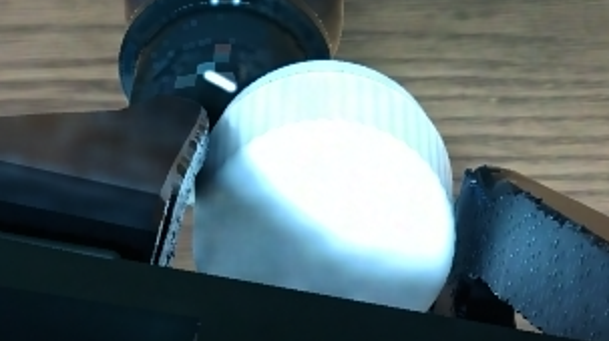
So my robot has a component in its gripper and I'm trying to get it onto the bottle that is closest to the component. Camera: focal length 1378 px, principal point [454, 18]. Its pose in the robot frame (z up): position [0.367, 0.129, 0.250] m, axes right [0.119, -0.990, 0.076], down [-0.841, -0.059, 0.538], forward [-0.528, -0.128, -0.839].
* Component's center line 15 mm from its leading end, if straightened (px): [324, 248]
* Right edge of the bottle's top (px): [313, 143]
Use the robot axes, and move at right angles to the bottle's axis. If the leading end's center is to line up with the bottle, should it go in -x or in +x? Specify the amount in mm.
3 mm -x
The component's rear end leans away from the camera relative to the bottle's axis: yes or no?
No
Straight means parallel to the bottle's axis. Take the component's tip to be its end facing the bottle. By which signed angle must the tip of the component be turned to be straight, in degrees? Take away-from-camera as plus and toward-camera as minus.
-14°
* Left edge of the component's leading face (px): [206, 161]
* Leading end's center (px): [324, 167]
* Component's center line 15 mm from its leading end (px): [324, 222]
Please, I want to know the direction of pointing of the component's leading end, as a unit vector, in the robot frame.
[-0.24, -0.01, -0.97]
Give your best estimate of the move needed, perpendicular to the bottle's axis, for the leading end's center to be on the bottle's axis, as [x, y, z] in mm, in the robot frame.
[-2.5, 13.5, 0.0]
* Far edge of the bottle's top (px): [216, 211]
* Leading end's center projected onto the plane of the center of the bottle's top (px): [324, 129]
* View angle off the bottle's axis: 38°
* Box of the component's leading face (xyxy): [207, 58, 439, 270]
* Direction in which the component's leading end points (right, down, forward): [-0.09, -0.32, 0.94]
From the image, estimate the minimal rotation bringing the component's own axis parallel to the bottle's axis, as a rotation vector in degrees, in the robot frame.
[1, -14, 0]
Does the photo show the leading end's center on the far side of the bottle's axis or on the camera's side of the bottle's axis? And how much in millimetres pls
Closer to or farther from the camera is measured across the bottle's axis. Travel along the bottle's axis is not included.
2 mm to the camera's side
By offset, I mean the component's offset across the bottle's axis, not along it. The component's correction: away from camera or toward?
Away from the camera.
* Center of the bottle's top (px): [218, 139]
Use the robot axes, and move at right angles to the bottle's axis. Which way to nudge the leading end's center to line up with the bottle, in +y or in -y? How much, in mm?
13 mm +y
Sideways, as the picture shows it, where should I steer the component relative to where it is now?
Further left
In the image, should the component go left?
Yes
